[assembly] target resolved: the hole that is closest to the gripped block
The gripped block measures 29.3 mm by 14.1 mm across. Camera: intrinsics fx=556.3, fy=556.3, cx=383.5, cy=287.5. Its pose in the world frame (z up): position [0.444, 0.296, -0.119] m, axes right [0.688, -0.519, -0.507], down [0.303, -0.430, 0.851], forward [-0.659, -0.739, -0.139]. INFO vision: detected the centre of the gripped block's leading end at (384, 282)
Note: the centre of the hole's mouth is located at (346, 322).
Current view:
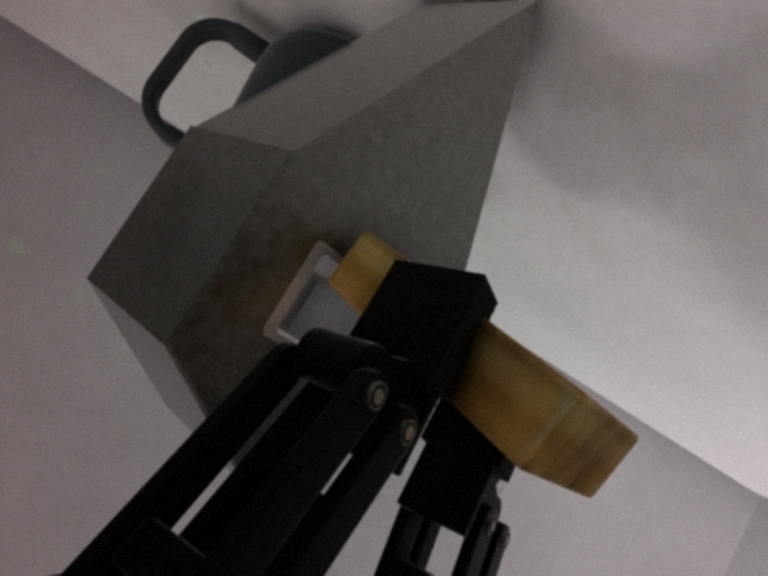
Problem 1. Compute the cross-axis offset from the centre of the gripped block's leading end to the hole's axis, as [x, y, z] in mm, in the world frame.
[0.0, -1.9, 12.3]
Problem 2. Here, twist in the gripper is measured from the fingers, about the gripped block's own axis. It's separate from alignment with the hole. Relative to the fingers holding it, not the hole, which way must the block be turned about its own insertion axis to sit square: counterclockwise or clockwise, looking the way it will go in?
Clockwise
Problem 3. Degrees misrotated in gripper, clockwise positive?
-15.7°
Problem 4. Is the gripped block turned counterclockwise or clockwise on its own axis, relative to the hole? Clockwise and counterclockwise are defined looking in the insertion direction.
counterclockwise
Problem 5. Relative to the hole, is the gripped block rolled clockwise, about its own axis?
no
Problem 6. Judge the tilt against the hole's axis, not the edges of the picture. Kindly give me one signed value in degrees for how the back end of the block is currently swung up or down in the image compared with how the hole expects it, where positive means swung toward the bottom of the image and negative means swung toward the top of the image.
+12.0°
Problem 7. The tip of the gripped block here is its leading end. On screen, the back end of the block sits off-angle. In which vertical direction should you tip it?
Up
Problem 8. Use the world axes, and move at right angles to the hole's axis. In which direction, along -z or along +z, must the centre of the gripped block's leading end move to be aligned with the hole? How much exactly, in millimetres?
+z, 12.3 mm
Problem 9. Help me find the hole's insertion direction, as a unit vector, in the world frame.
[-1.00, 0.00, 0.00]
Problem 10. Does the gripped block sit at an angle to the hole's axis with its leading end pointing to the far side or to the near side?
far side
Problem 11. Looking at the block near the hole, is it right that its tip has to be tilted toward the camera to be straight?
Yes
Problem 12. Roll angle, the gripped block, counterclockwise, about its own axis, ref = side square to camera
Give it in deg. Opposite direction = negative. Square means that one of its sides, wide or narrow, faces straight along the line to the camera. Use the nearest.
+3.8
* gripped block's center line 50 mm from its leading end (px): (544, 416)
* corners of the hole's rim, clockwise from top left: (323, 252), (403, 315), (365, 381), (274, 331)
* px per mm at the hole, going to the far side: 2.9
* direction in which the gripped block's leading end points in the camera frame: [-0.53, -0.46, 0.71]
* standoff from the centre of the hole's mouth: 5.6 mm
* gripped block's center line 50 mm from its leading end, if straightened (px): (585, 368)
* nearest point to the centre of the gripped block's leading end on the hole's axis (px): (362, 331)
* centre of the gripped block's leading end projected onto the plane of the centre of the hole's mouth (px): (368, 275)
